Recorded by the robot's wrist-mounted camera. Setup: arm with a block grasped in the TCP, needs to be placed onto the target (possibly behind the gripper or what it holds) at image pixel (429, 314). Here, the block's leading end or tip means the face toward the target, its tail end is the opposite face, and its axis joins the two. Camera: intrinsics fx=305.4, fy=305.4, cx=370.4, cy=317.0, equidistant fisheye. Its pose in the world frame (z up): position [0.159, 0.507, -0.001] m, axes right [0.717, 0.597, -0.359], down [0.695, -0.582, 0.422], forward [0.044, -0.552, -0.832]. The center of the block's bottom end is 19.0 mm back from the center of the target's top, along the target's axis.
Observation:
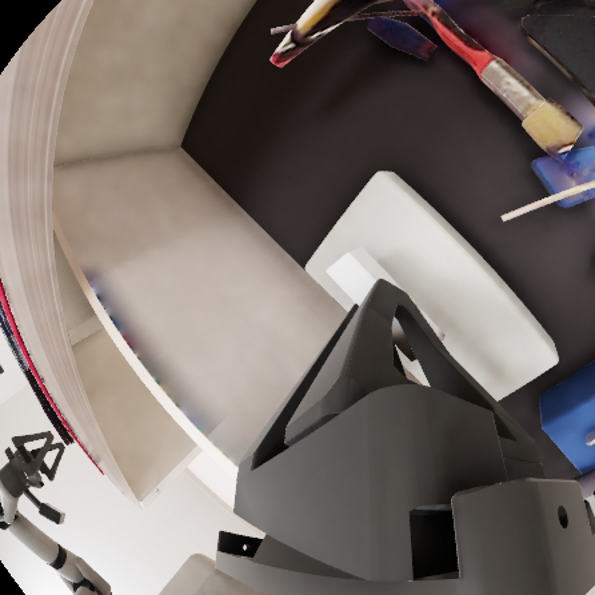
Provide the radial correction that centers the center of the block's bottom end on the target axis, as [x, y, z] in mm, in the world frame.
[19.4, -1.8, 0.0]
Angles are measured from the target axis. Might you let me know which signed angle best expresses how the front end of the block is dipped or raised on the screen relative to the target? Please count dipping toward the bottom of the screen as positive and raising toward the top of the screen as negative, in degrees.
+3°
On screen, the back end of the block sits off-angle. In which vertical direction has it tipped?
Up
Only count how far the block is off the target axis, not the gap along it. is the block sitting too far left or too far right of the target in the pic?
too far left
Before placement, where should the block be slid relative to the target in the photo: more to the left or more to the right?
It should be slid more to the right.
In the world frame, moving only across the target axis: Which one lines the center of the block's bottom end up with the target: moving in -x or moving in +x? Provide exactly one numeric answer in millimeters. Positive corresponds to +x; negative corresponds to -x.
19
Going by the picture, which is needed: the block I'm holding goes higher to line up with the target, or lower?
lower
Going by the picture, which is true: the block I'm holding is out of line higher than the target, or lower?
higher
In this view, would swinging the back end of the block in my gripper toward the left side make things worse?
Yes
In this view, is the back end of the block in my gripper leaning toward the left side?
Yes
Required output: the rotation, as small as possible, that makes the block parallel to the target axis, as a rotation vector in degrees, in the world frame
[1, 4, 0]
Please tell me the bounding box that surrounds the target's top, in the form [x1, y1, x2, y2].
[302, 170, 560, 422]
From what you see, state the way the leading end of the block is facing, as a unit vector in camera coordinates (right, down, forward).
[0.41, -0.36, 0.84]
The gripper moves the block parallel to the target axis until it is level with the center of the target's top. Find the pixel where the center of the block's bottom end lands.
[403, 284]
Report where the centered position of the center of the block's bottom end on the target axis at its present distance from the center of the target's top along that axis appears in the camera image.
[421, 331]
